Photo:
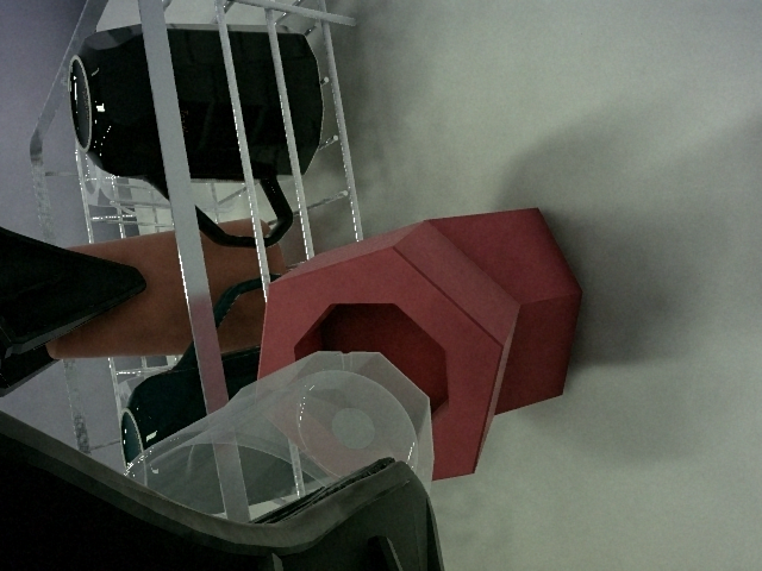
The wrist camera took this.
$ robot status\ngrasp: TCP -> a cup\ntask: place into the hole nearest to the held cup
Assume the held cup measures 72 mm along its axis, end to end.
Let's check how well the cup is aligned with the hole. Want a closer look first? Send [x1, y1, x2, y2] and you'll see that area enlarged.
[230, 230, 530, 530]
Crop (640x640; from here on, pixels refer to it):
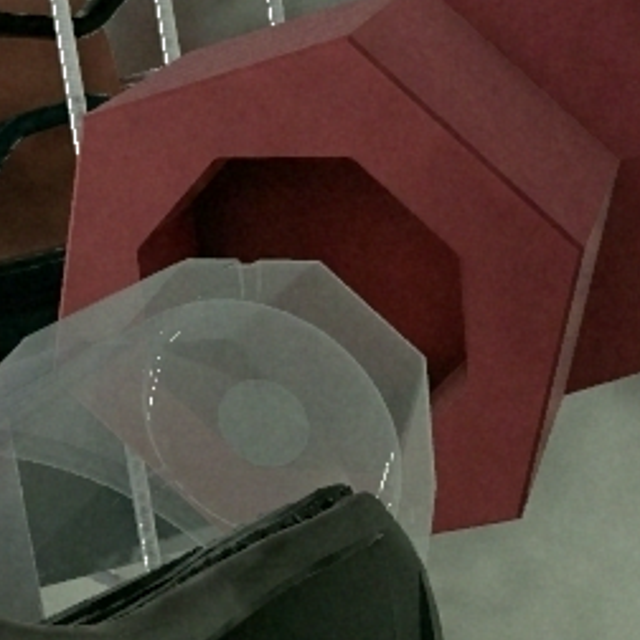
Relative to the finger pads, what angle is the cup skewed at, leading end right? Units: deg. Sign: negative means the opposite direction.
3
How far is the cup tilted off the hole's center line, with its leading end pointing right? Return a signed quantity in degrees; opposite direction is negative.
0
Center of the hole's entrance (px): [299, 317]
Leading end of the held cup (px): [269, 414]
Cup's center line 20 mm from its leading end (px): [218, 485]
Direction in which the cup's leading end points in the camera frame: [0.28, -0.26, 0.92]
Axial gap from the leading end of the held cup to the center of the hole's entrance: 0.032 m
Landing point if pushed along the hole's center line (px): [336, 323]
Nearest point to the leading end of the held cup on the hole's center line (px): [228, 407]
